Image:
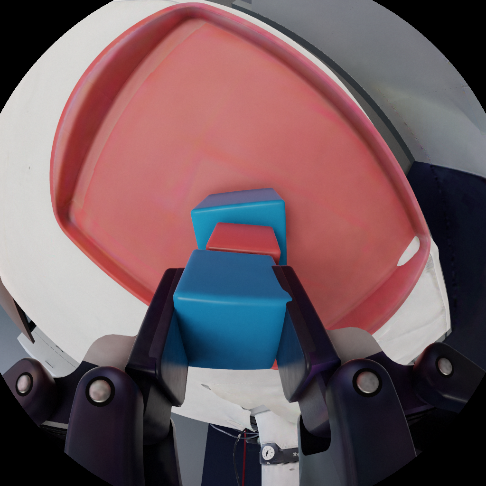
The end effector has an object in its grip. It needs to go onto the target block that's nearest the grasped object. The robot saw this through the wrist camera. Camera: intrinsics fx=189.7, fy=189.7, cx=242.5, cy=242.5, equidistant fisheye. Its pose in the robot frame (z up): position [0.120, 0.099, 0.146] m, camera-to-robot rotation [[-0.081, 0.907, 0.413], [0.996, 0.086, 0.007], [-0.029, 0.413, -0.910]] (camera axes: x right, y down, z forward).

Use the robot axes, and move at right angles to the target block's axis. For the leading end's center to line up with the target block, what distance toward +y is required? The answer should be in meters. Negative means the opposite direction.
0.0042
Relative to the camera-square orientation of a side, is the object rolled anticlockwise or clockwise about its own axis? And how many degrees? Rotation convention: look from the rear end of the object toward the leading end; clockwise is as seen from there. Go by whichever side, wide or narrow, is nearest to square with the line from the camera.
Clockwise, 6.1°
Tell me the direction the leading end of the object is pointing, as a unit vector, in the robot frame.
[0.09, -0.10, -0.99]
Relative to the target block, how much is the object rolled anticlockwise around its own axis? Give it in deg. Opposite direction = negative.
-2.4
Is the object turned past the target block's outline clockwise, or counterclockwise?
clockwise
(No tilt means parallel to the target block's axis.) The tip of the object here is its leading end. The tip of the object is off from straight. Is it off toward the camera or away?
away
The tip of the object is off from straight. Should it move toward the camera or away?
toward
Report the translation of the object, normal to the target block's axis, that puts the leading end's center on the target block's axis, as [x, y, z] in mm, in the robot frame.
[0.1, 4.2, 0.0]
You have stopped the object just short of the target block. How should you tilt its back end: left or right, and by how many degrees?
Left, 5.3°
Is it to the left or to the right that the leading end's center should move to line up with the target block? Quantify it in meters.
Right, 0.0042 m
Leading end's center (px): (229, 285)
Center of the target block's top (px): (240, 280)
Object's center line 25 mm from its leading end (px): (230, 332)
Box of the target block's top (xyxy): [205, 245, 282, 307]
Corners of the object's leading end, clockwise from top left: (192, 247), (272, 254), (259, 315), (192, 310)
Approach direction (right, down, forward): [0.03, -0.41, 0.91]
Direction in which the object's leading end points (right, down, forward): [-0.07, -0.33, 0.94]
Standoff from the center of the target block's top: 0.0045 m
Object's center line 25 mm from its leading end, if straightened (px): (222, 336)
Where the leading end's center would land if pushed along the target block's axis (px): (230, 279)
